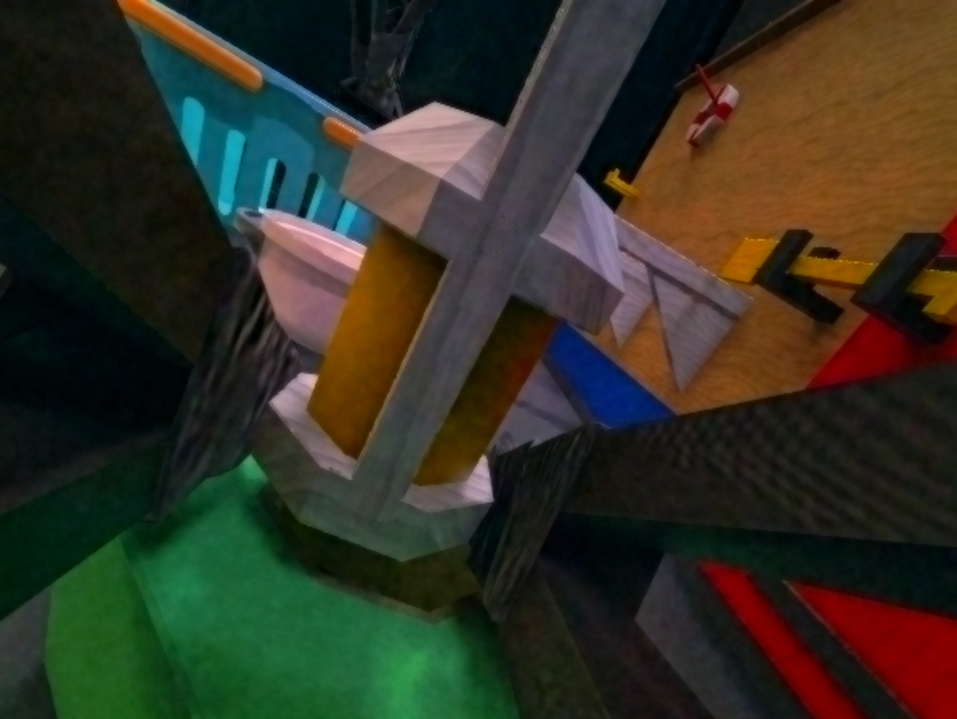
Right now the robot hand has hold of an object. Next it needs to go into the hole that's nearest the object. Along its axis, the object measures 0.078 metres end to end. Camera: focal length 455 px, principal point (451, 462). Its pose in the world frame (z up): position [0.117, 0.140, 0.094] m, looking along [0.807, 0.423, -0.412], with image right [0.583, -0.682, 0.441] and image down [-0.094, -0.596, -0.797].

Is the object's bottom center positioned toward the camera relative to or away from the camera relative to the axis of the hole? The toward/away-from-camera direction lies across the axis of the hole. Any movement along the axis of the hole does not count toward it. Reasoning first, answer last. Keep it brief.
Bottom at (371, 479), hole at (393, 515)
Gap along the axis ≈ 8.4 mm
Pushed straight in, it lands at (350, 523)
Its miss has a component of 25.3 px toward the camera
Scale that way ≈ 3.74 px/mm
Offset = 25.3 / 3.74 = 6.8 mm
=> toward
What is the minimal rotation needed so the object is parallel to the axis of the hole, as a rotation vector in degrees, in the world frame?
[0, -1, 0]
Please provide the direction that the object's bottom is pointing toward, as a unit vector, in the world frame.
[-0.01, 0.00, -1.00]
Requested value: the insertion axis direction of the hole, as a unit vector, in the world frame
[0.00, 0.00, -1.00]
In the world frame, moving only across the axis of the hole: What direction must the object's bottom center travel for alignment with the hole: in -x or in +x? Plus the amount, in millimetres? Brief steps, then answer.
Move right ≈ 5.5 mm, along [0.56, -0.83, 0.00]
Move away from the camera ≈ 6.8 mm, along [0.83, 0.56, 0.00]
x: 5.5 × 0.56 + 6.8 × 0.83 = 8.7 mm
=> +x, 8.7 mm
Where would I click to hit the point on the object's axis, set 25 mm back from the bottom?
(449, 315)
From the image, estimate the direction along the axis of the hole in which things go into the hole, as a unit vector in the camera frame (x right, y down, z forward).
[-0.44, 0.80, 0.41]
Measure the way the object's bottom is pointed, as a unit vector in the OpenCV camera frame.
[-0.45, 0.80, 0.40]
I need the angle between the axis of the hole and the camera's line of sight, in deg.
56 deg
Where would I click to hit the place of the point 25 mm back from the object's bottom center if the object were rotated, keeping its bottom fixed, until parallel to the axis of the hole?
(448, 315)
